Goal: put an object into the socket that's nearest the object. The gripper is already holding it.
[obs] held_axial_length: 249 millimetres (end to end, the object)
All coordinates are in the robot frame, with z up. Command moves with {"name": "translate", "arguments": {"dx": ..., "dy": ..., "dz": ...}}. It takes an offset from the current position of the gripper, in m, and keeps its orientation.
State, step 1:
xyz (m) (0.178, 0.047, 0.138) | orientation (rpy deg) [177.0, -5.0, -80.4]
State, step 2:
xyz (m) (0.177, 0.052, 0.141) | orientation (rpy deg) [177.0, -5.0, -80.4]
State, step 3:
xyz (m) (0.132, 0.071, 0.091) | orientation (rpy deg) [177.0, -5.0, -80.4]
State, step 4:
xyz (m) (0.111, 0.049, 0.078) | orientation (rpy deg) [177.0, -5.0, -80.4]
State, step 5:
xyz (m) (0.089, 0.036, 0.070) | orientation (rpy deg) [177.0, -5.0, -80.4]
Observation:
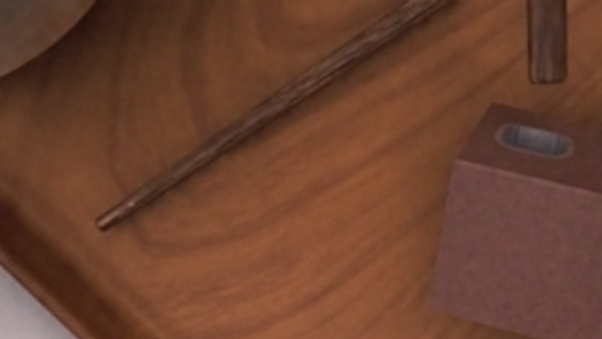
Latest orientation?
[177.0, -5.0, -80.4]

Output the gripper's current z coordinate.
0.070

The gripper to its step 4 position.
{"name": "translate", "arguments": {"dx": 0.022, "dy": 0.013, "dz": 0.008}}
